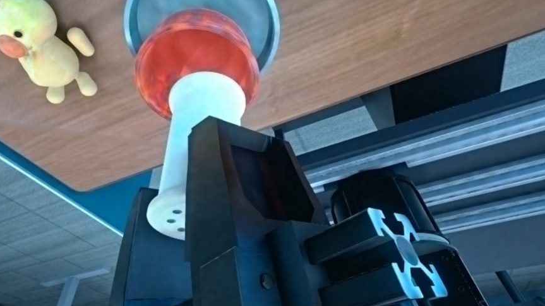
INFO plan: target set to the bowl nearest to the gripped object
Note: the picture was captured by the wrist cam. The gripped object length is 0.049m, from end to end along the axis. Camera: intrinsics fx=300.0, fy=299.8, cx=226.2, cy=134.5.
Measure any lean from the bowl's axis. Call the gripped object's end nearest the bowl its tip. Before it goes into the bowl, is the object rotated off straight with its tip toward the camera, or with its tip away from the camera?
It's rotated with its tip toward the camera.
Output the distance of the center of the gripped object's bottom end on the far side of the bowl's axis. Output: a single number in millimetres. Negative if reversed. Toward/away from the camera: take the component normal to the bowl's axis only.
6.0
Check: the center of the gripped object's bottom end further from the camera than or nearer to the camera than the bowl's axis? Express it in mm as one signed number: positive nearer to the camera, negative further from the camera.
-6.0
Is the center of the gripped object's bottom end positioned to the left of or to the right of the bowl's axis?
right
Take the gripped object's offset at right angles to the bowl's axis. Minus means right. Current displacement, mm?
-4.5 mm
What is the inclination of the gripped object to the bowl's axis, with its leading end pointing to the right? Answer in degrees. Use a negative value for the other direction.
-0.4
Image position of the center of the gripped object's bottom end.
[207, 102]
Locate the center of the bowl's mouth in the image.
[197, 83]
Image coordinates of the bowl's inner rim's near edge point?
[201, 29]
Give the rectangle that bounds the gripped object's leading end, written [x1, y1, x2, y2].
[169, 71, 245, 128]
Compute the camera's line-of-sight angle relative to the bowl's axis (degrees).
35.0
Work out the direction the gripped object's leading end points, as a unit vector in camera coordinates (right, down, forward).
[0.00, -0.75, 0.66]
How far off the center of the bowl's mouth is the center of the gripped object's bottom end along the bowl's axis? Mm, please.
3.0 mm
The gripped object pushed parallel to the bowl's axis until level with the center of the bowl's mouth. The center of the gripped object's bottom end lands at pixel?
[207, 97]
